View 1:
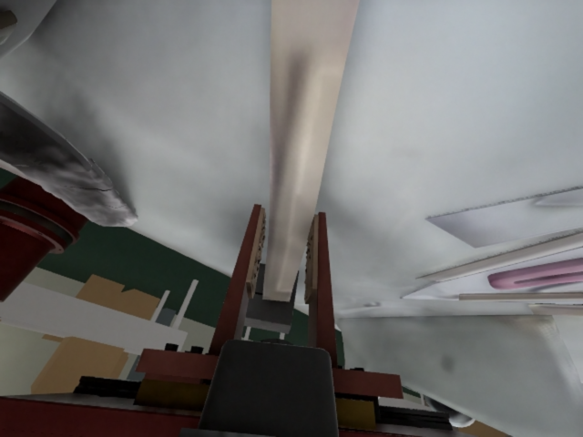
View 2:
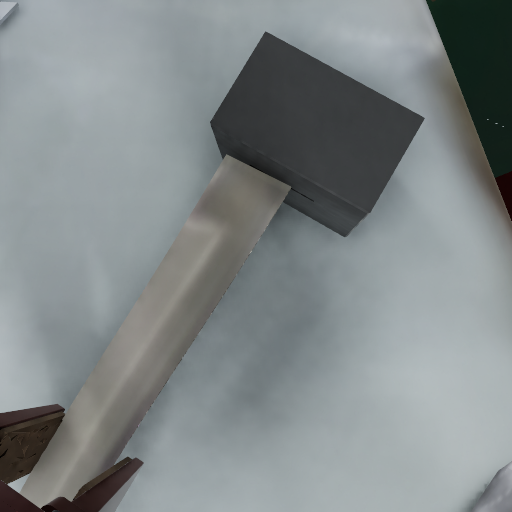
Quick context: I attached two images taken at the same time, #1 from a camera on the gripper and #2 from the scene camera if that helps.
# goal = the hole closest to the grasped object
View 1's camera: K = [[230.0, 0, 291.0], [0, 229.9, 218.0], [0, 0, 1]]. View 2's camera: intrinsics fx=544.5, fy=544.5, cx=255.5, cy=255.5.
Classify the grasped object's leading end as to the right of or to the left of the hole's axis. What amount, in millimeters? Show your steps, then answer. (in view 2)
Leading end at (259, 169), hole at (281, 182)
Gap along the axis ≈ 0.3 mm
Pushed straight in, it lands at (260, 168)
Its miss has a component of 25.8 px left
Scale that way ≈ 2.97 px/mm
Offset = 25.8 / 2.97 = 8.7 mm
Final answer: 8.7 mm left
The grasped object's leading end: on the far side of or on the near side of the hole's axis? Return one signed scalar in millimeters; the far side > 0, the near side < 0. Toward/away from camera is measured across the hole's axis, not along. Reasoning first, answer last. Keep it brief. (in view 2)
View 2: leading end at (259, 169), hole at (281, 182)
View 1: leading end at (276, 300), hole at (267, 295)
Let g be the gap along the axis, d the offset away from view 2's camera, and s the offset to the right in view 2
s ≈ -8.7 mm
In view 2 it looks -0.2 mm out along the axis: 0.98 g + 0.2 d = -0.2
In view 1 it looks -4.4 mm out along the axis: 0.32 g + 0.89 d + 0.32 s = -4.4
Solving: g = 0.2 mm, d = -1.9 mm
Final answer: -1.9
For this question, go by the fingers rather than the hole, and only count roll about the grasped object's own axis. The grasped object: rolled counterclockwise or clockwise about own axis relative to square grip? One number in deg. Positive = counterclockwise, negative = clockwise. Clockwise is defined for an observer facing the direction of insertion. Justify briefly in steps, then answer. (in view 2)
Across its leading end, its midline runs from (228, 151) to (291, 187)
Square in the fingers, that would run from (228, 151) to (291, 187)
So it's rolled about 0°
Final answer: 0
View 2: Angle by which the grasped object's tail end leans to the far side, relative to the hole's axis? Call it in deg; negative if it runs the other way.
+2
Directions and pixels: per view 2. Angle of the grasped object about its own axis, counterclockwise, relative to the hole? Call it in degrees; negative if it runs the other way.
+4
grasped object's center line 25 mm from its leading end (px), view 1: (277, 289)
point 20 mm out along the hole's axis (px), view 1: (268, 287)
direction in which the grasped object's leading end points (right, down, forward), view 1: [-0.10, 0.62, 0.77]
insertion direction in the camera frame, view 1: [-0.08, 0.60, 0.80]
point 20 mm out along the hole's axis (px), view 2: (251, 233)
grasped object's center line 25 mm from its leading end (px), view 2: (221, 233)
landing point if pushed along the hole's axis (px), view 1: (276, 300)
